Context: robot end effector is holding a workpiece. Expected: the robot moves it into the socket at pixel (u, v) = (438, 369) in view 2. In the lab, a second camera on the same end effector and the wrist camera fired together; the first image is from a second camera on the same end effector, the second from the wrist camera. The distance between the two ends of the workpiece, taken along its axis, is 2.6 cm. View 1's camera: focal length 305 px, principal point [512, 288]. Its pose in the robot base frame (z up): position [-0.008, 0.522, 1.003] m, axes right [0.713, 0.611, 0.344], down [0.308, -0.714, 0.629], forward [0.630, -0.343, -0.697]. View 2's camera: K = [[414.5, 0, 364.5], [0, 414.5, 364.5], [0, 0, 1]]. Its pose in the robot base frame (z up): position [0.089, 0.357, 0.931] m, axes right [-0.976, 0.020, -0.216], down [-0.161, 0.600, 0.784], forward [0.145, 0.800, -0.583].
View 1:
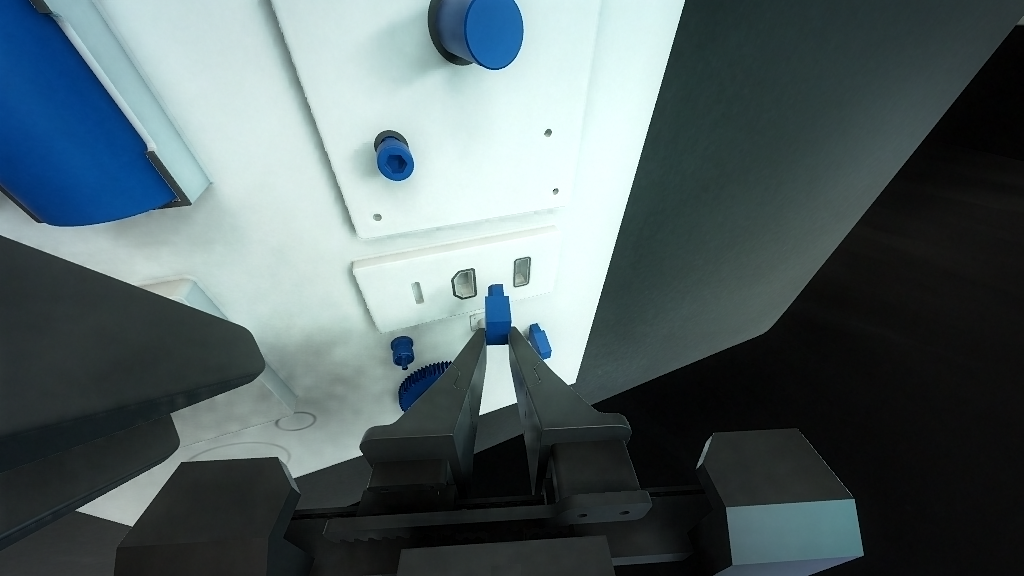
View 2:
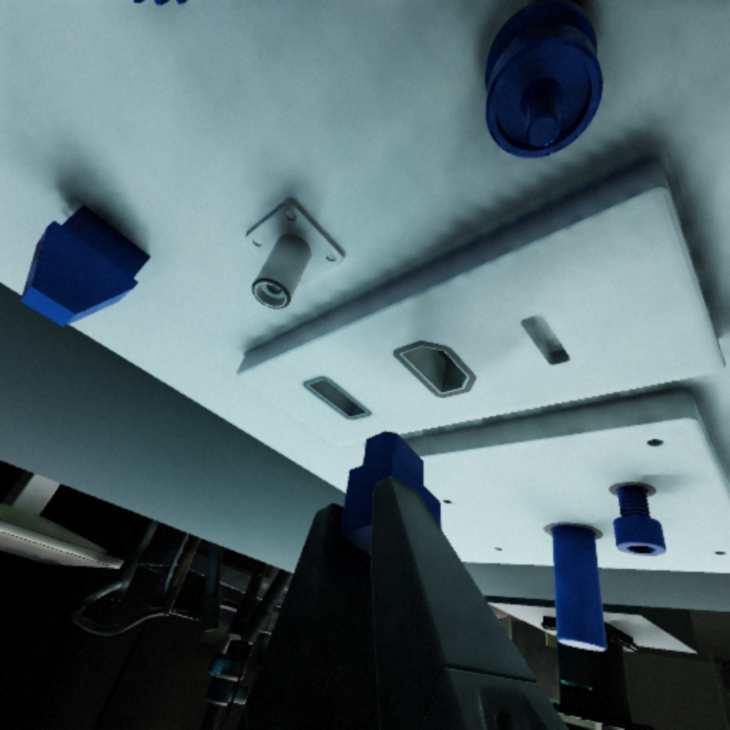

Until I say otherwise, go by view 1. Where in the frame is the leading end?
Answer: [495, 294]
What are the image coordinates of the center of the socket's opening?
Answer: [464, 285]
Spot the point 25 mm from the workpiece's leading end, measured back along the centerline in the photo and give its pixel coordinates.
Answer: [497, 332]
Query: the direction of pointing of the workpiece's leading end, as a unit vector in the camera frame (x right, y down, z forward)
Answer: [-0.10, -0.74, 0.66]
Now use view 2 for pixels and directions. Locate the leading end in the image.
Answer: [397, 452]
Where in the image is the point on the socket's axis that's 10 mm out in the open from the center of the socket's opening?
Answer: [433, 402]
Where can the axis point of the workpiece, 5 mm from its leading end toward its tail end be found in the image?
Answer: [396, 468]
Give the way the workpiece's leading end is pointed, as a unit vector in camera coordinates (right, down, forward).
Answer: [0.10, -0.63, 0.77]
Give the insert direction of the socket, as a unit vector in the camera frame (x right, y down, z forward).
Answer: [0.22, -0.78, 0.58]
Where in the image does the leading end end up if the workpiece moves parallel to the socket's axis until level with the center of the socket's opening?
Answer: [408, 391]
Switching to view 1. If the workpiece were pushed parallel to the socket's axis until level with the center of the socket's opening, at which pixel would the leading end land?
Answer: [485, 273]
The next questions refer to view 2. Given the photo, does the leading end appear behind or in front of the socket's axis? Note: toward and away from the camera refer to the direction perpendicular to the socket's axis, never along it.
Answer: Behind
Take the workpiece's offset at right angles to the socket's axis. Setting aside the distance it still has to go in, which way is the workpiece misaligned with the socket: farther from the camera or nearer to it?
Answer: Farther
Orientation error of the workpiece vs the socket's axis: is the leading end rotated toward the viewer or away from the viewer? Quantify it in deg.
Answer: Away, 14 degrees
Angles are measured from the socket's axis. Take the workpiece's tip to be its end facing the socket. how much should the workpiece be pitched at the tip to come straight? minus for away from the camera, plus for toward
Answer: +14°
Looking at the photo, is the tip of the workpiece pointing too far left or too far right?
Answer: It's pointing too far left.
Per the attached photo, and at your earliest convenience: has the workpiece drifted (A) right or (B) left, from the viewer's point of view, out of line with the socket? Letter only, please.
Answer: B
